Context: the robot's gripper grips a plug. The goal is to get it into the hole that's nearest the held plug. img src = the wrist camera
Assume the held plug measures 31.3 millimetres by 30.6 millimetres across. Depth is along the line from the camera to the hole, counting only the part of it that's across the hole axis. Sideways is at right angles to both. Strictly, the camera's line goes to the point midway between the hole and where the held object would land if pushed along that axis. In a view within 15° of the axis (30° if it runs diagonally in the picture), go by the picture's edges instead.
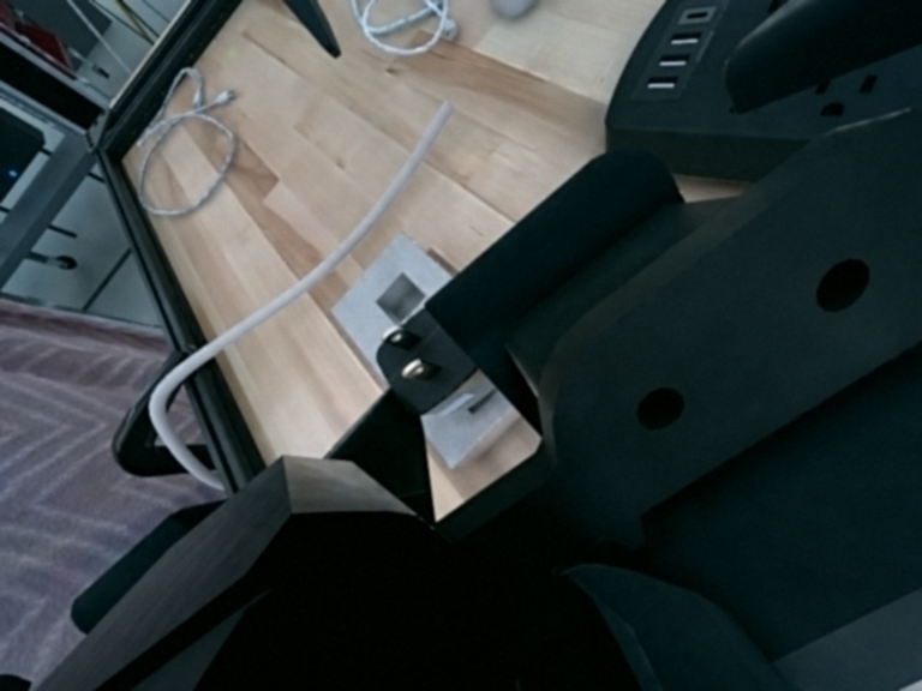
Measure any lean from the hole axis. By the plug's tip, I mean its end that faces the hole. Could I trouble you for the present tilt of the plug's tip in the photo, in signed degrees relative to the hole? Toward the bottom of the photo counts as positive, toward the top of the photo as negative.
-2°
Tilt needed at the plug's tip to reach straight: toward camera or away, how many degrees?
Toward, 3°
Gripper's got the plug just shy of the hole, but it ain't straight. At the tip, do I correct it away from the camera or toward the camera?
Toward
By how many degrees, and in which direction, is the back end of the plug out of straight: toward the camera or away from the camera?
3°, toward the camera
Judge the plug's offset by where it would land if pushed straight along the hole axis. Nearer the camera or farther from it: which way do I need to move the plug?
Farther from it.
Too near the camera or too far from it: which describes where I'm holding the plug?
Too near the camera.
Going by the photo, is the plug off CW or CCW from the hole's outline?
It's off 8° CW.
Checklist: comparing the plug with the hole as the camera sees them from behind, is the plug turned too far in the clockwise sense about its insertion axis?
Yes
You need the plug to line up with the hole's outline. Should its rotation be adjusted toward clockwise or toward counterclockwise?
It should be adjusted toward counterclockwise.
